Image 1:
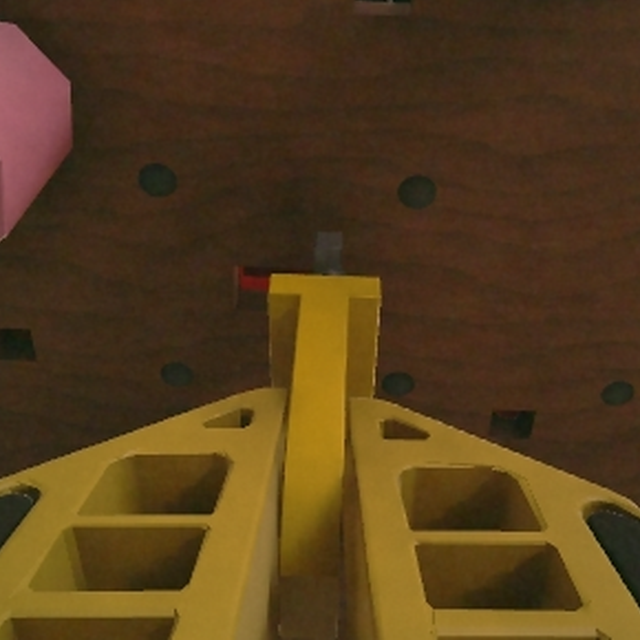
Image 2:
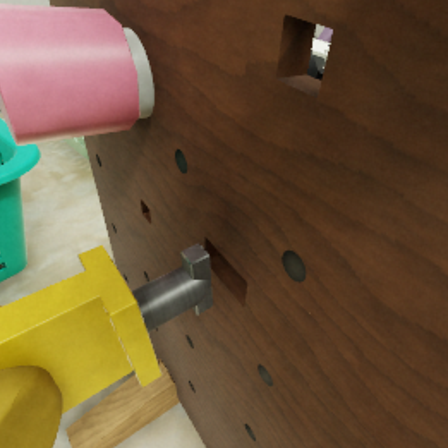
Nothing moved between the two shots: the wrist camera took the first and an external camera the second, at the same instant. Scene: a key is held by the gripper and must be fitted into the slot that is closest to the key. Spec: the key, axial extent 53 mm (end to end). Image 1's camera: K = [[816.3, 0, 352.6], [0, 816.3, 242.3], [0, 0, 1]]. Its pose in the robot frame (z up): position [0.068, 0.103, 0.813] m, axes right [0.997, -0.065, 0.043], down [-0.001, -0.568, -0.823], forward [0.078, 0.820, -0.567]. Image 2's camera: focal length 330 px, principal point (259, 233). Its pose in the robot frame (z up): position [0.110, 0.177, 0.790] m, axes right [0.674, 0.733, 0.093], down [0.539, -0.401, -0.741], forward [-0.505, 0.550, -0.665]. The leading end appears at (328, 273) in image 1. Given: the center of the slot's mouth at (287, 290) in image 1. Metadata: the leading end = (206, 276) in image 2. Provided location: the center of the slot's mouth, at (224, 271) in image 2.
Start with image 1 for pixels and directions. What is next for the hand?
Tilt the key's rear end 4 deg nearer to the camera, pivoting on its leading end. Shift the key 6.1 mm to the left and 10.9 mm further from the camera. Then push it straight in.

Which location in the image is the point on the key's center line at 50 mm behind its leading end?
(309, 582)

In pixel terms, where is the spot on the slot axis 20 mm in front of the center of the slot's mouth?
(276, 371)

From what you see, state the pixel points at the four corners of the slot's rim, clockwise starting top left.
(232, 266), (342, 271), (340, 313), (234, 308)

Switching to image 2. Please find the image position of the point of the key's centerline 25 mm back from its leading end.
(73, 346)

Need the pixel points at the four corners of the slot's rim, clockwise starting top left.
(205, 236), (248, 283), (244, 307), (205, 260)

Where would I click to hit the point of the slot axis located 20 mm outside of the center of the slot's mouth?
(146, 308)

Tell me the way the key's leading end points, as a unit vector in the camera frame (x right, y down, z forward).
[0.79, -0.39, 0.48]

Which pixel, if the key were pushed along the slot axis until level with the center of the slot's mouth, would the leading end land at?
(244, 258)

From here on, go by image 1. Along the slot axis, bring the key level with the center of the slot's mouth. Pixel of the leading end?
(330, 239)

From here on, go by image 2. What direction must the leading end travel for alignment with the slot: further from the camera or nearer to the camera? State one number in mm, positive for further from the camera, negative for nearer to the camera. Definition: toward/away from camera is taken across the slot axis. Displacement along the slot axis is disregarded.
12.5

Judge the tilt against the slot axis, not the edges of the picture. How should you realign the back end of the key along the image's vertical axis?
Tilt it up

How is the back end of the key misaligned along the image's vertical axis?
Tilted down
